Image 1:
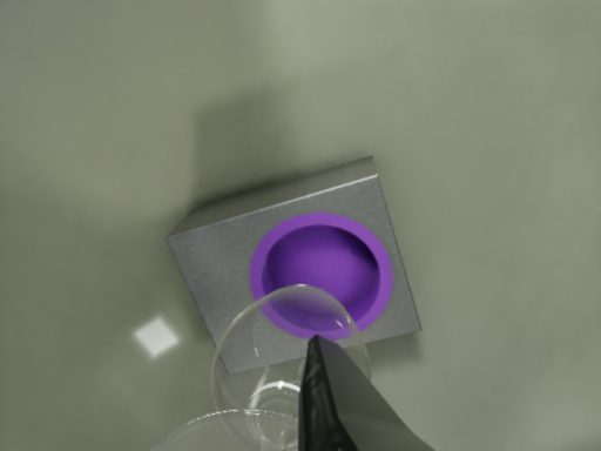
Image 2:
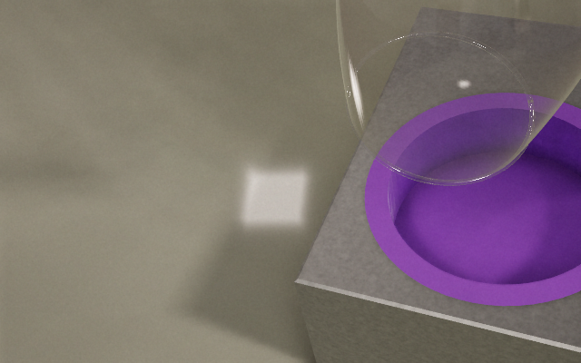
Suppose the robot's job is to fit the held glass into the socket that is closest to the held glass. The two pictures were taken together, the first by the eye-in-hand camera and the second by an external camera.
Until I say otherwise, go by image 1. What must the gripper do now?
Tilt the held glass's tail end 14 degrees further from the camera, pivoting on its leading end. Shift the held glass 5.7 mm to the right and 23.8 mm nearer to the camera. Then guide it straight in.
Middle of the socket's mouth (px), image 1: (320, 280)
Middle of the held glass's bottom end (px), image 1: (301, 333)
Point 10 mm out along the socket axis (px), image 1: (319, 290)
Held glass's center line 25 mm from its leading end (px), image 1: (296, 354)
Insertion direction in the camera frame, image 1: [0.08, -0.35, 0.93]
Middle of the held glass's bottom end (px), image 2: (439, 106)
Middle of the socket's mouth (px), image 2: (501, 189)
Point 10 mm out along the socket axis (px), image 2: (502, 162)
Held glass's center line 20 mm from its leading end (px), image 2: (453, 54)
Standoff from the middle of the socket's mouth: 9.4 mm
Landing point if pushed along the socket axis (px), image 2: (441, 132)
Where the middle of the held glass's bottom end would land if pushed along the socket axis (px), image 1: (303, 322)
